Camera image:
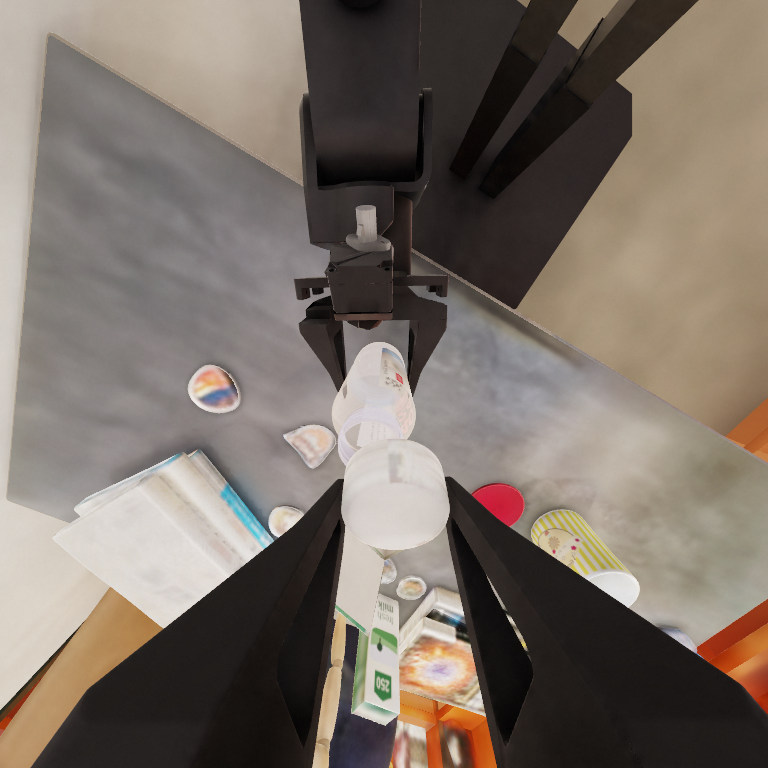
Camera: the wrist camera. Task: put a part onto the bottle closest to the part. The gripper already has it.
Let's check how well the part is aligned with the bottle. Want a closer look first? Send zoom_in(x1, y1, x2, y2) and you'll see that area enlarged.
zoom_in(290, 340, 460, 510)
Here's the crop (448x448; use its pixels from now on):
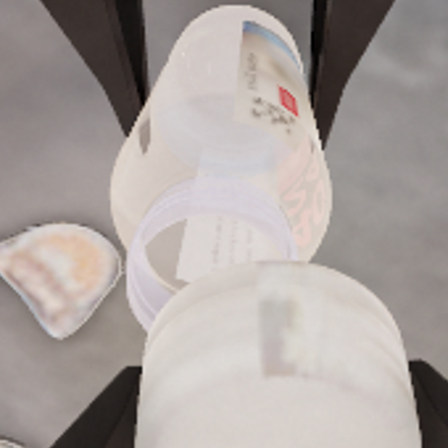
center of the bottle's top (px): x=211, y=287
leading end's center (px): x=273, y=359
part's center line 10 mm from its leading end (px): x=275, y=408
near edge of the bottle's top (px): x=213, y=209
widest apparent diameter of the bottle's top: 172 px
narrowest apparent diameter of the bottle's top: 149 px
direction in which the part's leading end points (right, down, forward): [0.00, -0.42, 0.91]
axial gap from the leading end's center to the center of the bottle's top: 26.8 mm
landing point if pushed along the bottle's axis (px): x=270, y=272
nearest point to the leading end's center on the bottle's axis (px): x=200, y=376
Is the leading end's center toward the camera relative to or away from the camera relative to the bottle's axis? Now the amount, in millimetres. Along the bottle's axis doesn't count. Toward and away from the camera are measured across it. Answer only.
4.1 mm toward
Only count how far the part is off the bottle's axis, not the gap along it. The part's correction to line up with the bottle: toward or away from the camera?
Away
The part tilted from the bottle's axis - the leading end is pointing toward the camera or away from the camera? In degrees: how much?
7° toward
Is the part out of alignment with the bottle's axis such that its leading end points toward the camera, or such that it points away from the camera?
toward
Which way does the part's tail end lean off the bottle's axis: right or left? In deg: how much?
1° right
